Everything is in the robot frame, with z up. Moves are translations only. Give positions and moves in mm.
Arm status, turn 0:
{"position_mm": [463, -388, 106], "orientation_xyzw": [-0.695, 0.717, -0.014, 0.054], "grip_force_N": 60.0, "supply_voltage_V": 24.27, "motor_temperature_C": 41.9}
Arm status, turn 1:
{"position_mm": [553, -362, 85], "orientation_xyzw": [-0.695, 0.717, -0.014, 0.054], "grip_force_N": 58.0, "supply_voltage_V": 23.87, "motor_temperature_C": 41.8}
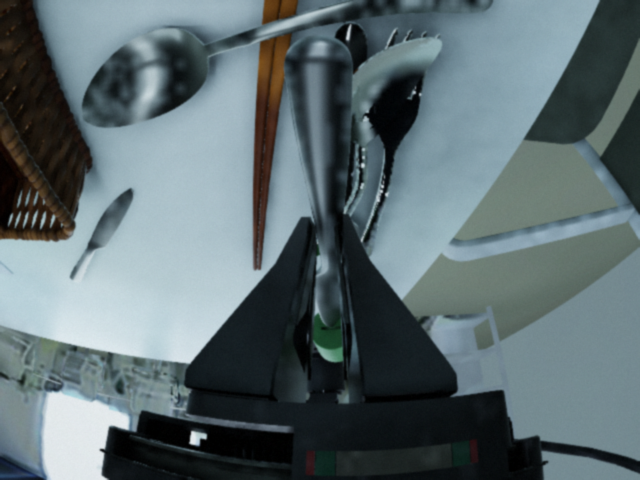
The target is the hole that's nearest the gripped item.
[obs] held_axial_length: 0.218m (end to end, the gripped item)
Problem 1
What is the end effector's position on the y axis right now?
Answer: -362 mm
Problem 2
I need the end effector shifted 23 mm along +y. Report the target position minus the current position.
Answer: [0, 23, 0]
